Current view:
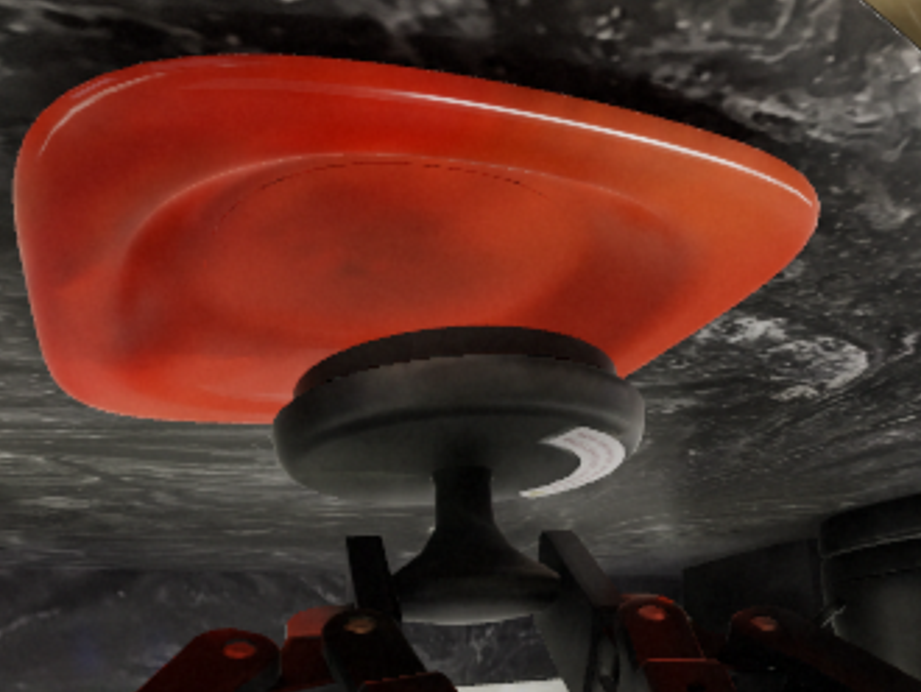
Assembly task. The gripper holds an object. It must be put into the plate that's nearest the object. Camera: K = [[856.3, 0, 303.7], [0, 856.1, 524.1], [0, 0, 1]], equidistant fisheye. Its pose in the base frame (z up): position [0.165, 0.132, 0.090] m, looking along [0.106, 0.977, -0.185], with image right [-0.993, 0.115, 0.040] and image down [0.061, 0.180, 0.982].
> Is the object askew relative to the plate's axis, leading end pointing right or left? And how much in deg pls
right, 1 degree
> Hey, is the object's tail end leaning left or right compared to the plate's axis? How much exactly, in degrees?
left, 1 degree
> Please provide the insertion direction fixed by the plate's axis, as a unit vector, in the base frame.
[0.00, 0.00, -1.00]
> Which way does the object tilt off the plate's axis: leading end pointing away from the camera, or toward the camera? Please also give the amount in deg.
away, 1 degree
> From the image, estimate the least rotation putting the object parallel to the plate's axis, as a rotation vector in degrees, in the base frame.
[-1, -1, 0]
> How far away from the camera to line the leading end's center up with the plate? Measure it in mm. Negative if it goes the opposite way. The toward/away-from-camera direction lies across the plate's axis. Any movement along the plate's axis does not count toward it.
+2.0
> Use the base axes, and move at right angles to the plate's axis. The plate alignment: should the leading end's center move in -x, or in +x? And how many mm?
+x, 12.4 mm
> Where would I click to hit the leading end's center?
[455, 392]
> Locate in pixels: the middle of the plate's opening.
[389, 325]
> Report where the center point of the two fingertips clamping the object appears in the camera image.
[458, 575]
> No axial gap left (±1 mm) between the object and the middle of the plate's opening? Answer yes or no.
no
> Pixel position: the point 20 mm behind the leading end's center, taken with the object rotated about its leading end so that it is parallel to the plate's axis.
[463, 487]
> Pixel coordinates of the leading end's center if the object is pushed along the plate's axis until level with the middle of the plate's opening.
[447, 317]
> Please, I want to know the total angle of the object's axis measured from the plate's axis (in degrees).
1 degree
